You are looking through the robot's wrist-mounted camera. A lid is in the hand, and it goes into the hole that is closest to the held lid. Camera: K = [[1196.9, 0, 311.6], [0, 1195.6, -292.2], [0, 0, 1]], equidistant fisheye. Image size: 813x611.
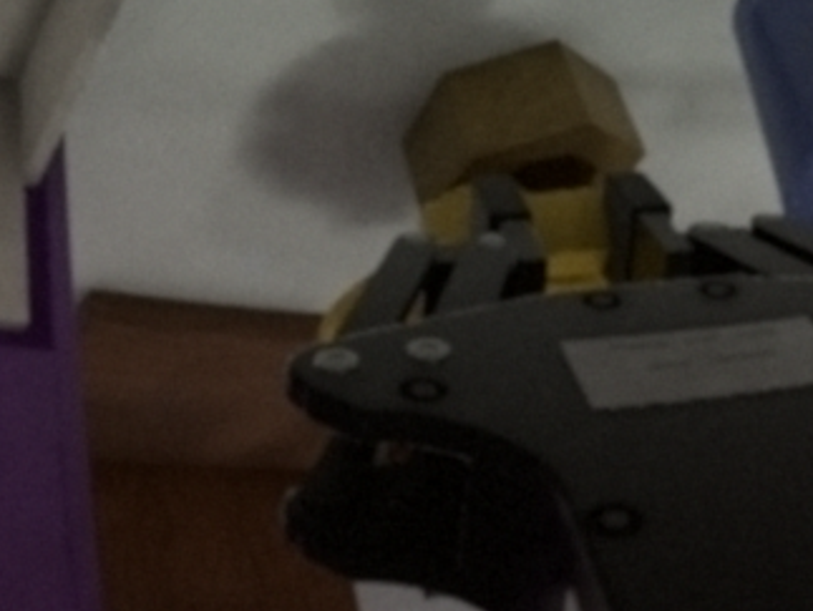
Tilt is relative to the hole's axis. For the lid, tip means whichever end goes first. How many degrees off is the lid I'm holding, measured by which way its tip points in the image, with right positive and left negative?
4°
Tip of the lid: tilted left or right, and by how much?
Right by 4°
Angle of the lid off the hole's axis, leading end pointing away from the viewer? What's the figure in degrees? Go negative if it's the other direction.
3
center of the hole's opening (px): [537, 190]
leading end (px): [476, 215]
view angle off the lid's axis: 59 deg
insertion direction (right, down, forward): [-0.17, -0.56, 0.81]
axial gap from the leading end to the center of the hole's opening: 3 mm
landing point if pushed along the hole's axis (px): [472, 204]
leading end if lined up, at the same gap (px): [541, 202]
